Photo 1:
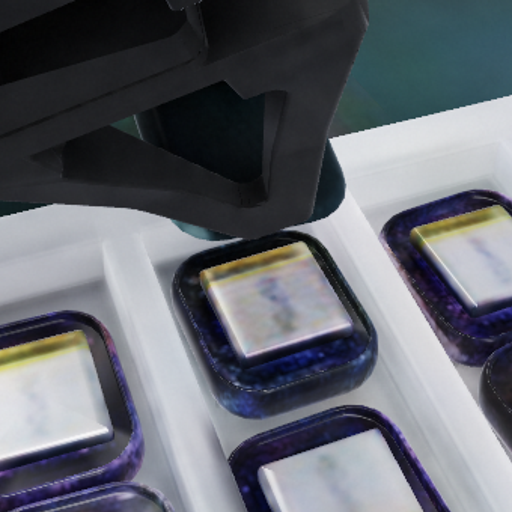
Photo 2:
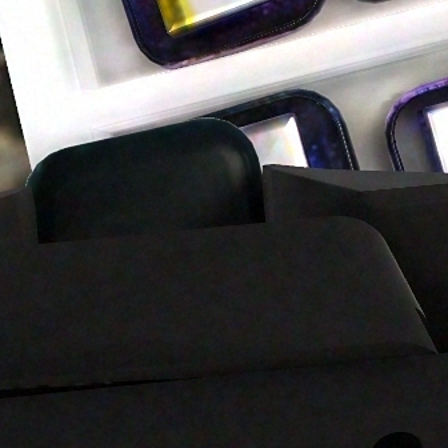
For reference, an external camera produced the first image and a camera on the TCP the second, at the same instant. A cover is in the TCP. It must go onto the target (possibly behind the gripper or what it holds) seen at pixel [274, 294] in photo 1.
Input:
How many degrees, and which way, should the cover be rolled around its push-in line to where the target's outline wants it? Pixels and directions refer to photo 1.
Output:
3° counterclockwise.

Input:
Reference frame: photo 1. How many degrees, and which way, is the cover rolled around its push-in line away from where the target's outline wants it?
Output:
3° clockwise.

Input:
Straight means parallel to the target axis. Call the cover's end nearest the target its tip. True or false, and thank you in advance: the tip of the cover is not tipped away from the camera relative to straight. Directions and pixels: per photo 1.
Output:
False

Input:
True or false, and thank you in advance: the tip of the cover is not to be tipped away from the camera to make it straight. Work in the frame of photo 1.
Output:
True

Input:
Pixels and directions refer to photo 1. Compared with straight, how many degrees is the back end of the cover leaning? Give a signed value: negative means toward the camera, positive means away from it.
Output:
-12°

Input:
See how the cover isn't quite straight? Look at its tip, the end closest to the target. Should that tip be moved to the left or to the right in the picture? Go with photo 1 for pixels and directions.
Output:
Right

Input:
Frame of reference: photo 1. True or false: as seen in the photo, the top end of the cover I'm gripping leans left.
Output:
False

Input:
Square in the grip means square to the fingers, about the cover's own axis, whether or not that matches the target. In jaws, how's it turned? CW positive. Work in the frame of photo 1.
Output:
-7°

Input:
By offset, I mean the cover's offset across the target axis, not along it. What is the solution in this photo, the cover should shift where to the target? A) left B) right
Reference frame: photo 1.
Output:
B

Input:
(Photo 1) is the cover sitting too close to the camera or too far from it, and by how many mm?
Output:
too far from the camera, 13.5 mm

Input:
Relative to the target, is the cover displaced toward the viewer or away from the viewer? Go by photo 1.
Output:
Away from the viewer

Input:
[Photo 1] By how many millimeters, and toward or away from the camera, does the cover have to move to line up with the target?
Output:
13.5 mm toward the camera.
